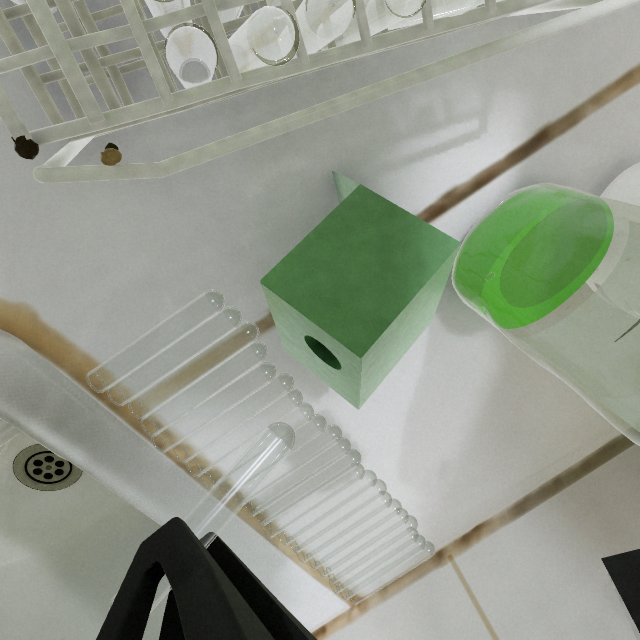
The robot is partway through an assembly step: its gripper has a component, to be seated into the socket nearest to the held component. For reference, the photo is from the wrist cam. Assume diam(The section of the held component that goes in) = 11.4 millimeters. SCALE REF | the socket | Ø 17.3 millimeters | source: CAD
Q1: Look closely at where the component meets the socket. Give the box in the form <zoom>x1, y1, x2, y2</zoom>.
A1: <zoom>140, 290, 420, 570</zoom>
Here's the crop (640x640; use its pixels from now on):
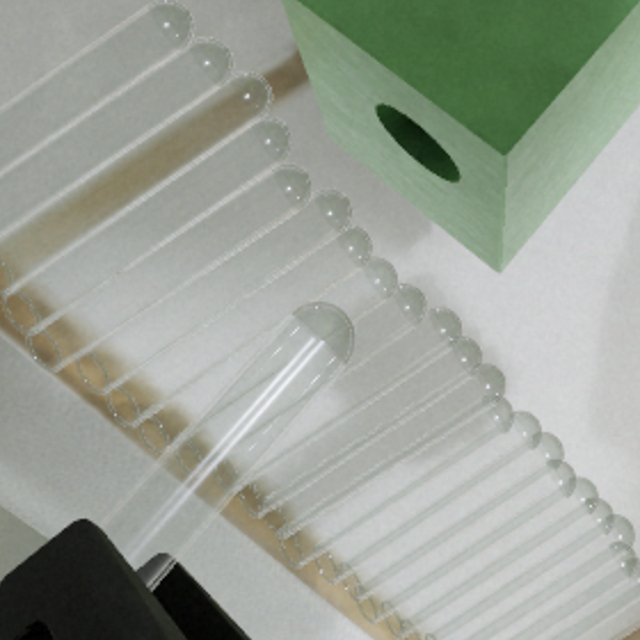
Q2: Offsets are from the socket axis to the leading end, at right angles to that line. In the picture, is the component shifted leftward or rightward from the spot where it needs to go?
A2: It's shifted rightward.
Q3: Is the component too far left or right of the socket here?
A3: right
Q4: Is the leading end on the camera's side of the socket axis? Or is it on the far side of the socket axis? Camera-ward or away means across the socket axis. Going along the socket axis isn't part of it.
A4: Far side
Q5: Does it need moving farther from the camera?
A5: No.
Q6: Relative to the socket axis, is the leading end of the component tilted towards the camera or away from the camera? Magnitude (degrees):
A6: 0°
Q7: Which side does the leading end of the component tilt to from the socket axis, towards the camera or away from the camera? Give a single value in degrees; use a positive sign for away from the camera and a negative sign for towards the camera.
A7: 0
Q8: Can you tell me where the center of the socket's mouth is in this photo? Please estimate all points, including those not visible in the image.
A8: (417, 143)
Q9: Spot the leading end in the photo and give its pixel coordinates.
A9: (344, 310)
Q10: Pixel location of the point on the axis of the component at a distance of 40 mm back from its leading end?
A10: (148, 532)
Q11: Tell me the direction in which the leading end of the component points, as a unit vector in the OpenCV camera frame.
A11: [0.66, -0.69, 0.31]
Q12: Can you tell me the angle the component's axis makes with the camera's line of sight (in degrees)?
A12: 85°
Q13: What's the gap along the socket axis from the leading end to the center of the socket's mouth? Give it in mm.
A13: 25.4 mm
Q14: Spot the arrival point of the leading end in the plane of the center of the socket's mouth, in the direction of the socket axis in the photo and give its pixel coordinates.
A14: (452, 187)
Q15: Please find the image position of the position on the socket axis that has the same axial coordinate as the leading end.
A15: (304, 268)
